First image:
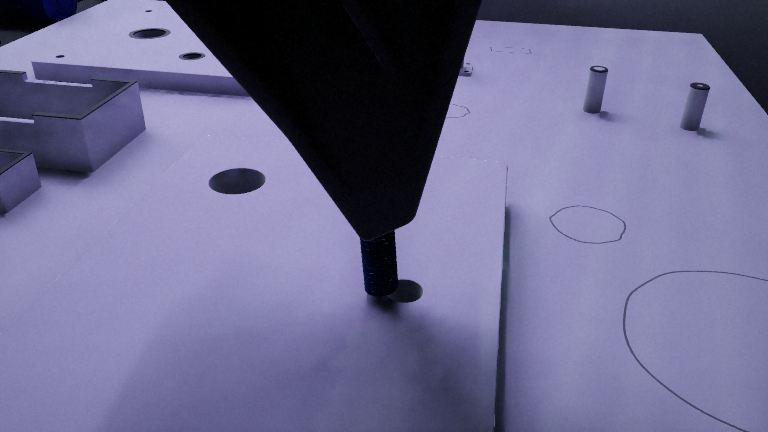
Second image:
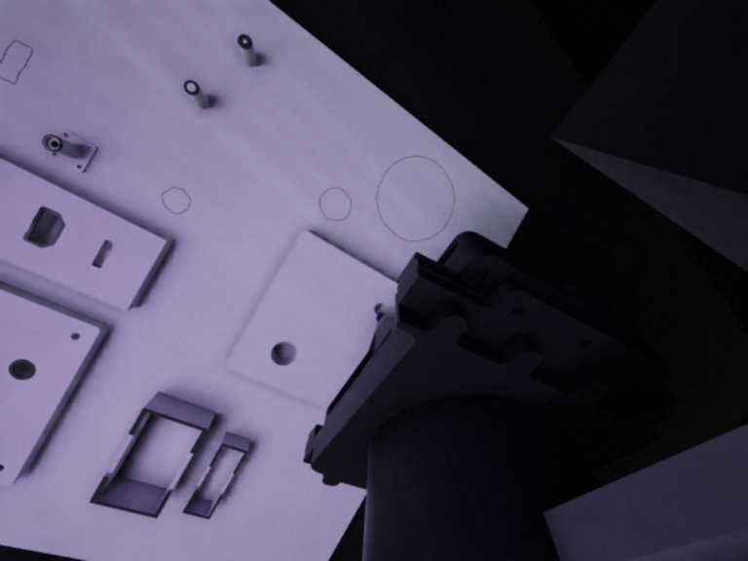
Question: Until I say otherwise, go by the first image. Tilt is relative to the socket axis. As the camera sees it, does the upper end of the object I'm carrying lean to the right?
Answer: No
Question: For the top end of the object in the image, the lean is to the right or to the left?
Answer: left
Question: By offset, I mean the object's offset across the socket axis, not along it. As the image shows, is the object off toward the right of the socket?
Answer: No
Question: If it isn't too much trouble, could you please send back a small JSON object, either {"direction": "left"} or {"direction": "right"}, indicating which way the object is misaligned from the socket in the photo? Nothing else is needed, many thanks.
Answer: {"direction": "left"}
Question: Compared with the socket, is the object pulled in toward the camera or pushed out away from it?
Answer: Pulled in
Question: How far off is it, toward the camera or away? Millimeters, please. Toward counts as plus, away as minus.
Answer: +2.2 mm
